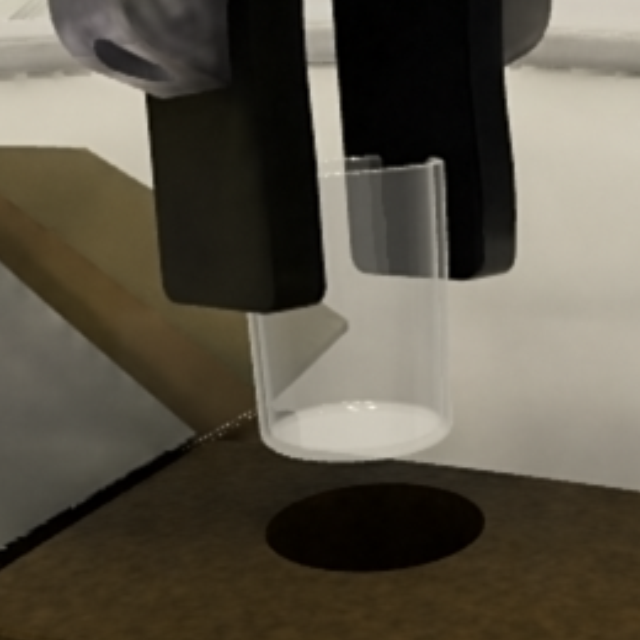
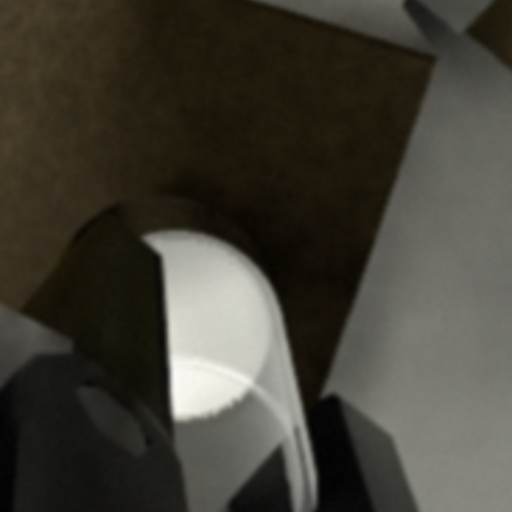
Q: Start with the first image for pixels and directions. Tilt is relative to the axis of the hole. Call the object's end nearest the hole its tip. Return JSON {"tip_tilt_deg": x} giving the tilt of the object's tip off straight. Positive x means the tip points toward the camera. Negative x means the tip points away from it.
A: {"tip_tilt_deg": 3}

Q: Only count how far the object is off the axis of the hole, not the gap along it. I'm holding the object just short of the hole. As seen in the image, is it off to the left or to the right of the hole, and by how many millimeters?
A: To the left, 1.3 mm

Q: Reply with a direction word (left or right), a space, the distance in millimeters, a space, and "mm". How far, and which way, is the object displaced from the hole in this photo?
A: left 1.3 mm

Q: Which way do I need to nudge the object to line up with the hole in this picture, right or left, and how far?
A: Right, 1.3 mm

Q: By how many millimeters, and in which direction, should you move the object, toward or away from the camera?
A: 2.6 mm toward the camera

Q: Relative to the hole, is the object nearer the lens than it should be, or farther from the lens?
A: Farther

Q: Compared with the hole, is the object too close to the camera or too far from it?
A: Too far
